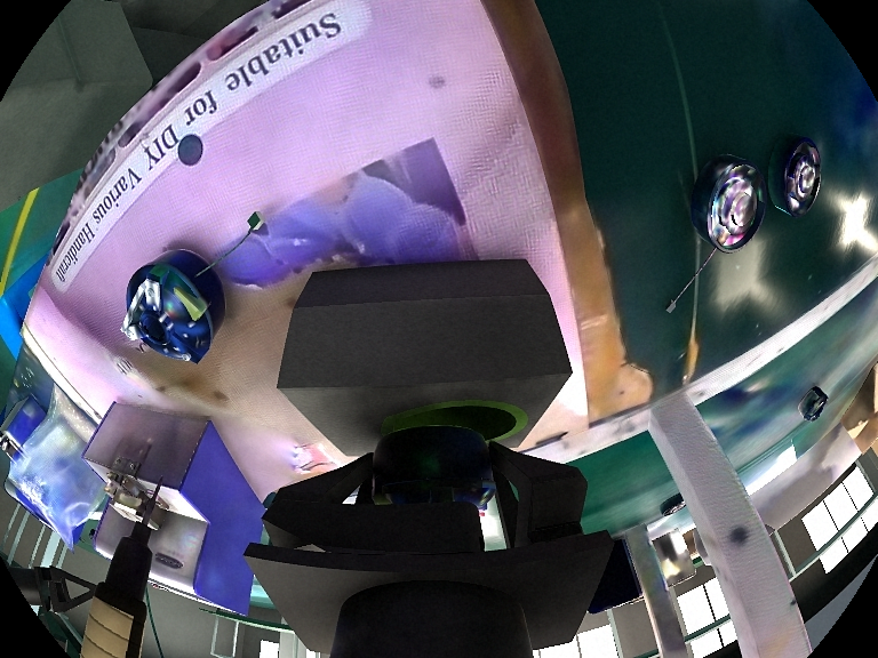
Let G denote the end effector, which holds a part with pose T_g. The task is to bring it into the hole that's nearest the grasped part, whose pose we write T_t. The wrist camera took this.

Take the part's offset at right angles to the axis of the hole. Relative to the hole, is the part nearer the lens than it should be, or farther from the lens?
Farther

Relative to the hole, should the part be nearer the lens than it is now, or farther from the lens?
Nearer

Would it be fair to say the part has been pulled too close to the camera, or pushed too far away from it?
pushed

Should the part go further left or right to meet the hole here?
right
